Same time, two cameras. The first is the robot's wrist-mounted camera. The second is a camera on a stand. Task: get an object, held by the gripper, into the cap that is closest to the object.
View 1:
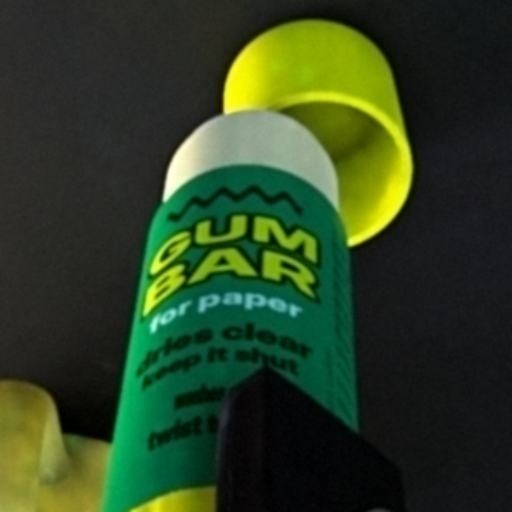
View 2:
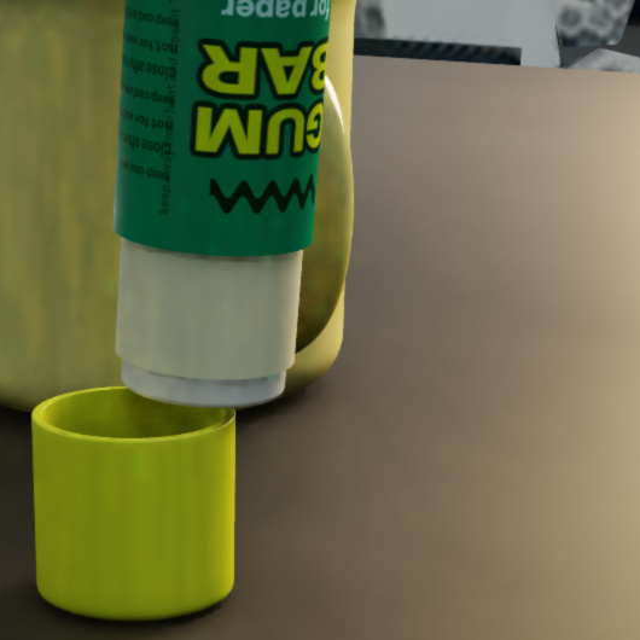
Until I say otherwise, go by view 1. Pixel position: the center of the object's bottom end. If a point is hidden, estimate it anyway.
(253, 176)
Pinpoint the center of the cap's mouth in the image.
(318, 174)
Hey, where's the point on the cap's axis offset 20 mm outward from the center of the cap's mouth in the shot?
(325, 242)
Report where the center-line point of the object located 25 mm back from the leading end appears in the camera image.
(247, 257)
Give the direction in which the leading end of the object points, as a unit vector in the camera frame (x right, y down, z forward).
[0.05, -0.49, 0.87]
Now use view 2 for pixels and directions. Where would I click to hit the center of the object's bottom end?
(202, 386)
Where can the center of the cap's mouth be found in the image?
(133, 412)
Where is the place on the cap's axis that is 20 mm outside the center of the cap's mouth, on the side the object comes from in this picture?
(132, 282)
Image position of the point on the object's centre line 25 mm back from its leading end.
(213, 224)
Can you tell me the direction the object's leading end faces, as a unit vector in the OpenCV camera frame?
[-0.07, 0.95, 0.31]
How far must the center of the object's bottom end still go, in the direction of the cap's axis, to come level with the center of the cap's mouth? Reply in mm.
3 mm
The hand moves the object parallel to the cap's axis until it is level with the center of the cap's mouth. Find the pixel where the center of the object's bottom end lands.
(202, 406)
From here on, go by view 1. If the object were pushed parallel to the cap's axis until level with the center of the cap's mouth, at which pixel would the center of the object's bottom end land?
(252, 165)
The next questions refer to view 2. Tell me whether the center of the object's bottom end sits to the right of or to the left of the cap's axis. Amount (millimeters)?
Right, 10 mm
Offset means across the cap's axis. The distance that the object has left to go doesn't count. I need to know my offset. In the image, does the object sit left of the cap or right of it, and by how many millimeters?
Right of it, 10 mm
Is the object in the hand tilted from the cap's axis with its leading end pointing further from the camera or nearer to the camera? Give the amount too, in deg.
Further, 1°
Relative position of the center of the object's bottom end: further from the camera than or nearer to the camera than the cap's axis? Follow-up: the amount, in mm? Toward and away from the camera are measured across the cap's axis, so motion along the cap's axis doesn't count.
Further, 3 mm
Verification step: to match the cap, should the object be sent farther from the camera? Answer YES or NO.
NO
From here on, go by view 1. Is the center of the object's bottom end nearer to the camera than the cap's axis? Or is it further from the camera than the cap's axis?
Nearer
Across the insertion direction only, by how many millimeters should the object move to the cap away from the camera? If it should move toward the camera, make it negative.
+3 mm
